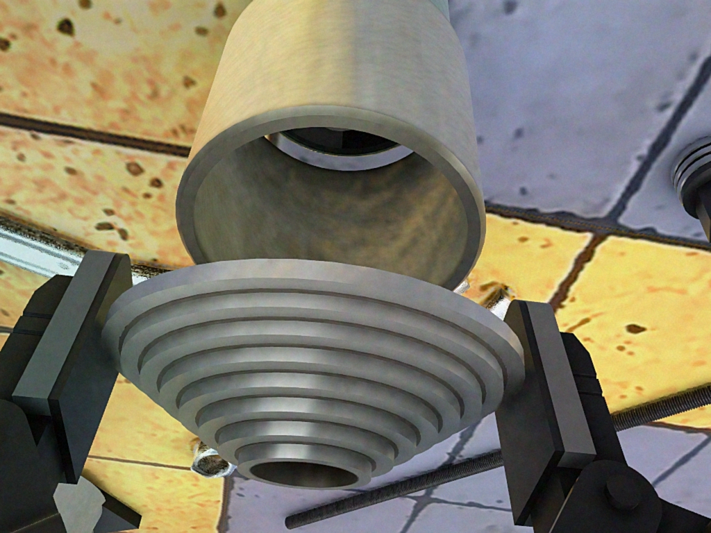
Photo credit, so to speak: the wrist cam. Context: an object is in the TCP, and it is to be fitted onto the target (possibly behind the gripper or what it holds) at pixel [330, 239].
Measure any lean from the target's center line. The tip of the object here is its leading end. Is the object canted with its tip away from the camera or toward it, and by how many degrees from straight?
Tip toward the camera, 12°

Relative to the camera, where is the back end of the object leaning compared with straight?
Away from the camera

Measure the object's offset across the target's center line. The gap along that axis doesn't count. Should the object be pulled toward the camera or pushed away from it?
pushed

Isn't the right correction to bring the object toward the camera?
No

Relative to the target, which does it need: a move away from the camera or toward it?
away
